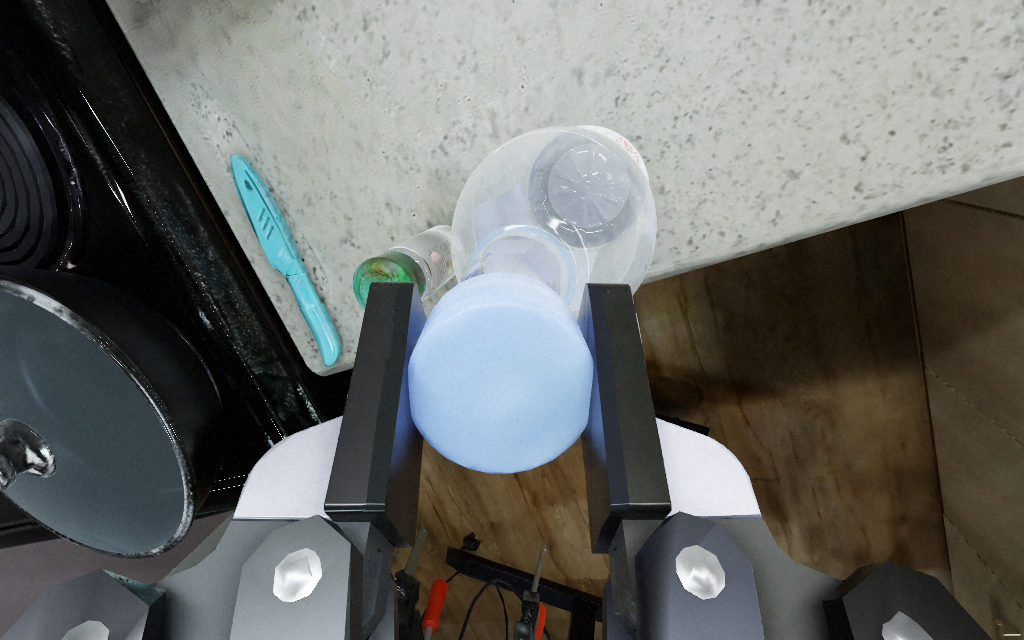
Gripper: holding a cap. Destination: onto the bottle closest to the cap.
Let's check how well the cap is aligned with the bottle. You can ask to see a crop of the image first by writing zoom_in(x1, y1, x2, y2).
zoom_in(320, 180, 650, 510)
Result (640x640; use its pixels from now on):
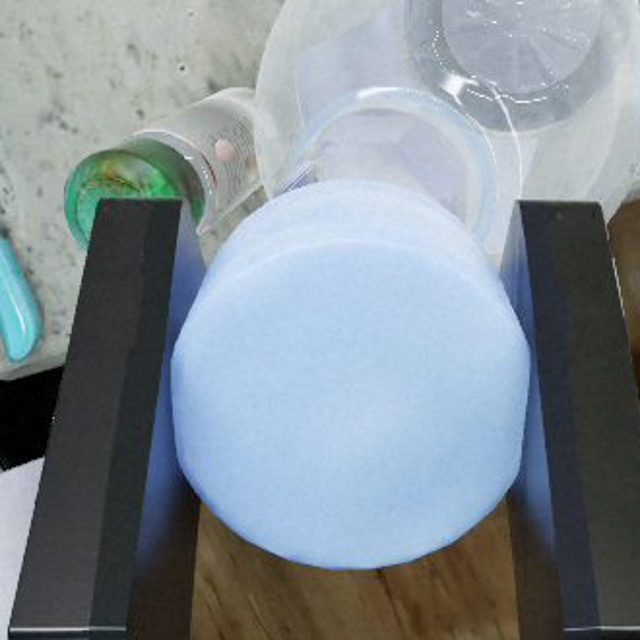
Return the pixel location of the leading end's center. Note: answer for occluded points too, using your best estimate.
[352, 330]
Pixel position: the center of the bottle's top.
[360, 230]
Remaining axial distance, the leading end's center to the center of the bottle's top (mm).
29 mm
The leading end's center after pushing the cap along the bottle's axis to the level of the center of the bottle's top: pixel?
[408, 233]
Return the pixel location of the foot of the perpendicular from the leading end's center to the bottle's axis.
[291, 324]
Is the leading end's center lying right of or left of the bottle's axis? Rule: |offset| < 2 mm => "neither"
right
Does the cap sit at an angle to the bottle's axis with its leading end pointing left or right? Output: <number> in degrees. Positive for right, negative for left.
-14
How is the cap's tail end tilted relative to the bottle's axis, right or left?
right
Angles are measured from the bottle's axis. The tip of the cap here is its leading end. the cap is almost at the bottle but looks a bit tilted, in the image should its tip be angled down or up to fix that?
its tip should be angled up.
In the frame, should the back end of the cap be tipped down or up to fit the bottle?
down
